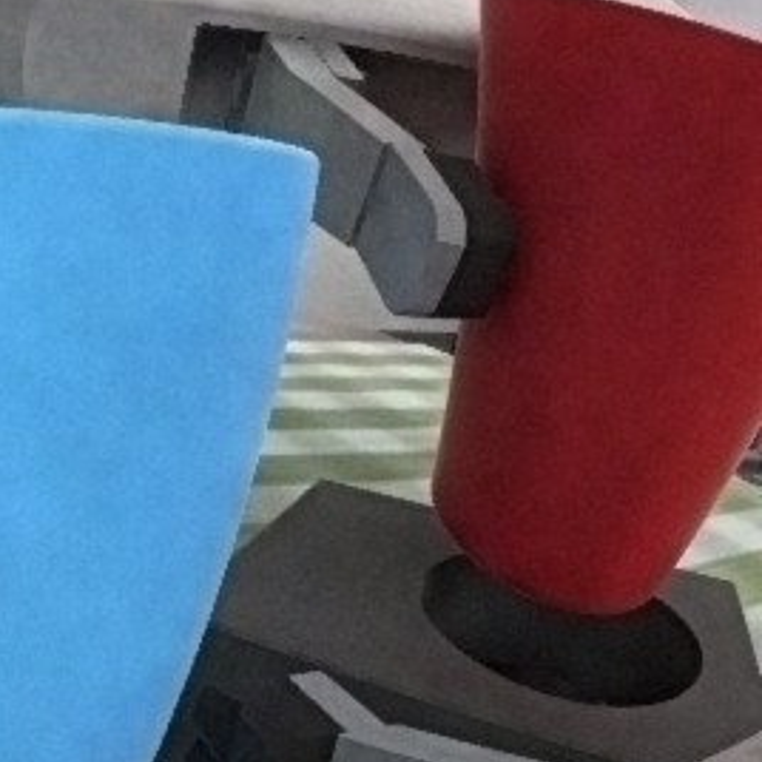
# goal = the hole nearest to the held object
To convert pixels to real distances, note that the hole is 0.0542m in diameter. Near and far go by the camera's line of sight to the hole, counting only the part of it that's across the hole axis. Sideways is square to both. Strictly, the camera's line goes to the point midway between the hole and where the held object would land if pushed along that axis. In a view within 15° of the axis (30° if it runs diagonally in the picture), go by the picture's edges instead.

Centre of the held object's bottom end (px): [546, 530]
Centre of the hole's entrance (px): [564, 617]
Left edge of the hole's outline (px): [424, 574]
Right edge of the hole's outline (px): [702, 658]
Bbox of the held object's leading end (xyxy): [427, 457, 657, 620]
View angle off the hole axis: 66.9°
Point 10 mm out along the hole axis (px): [581, 561]
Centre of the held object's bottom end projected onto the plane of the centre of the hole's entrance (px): [529, 589]
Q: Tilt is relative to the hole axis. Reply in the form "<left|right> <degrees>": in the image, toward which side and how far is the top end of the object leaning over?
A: right 9.5
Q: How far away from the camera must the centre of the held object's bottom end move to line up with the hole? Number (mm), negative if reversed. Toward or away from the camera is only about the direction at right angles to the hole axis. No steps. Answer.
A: -7.2
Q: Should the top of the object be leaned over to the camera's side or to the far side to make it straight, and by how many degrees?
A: To the far side, 8.6 degrees.
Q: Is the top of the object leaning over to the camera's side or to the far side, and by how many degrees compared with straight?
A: To the camera's side, 8.6 degrees.
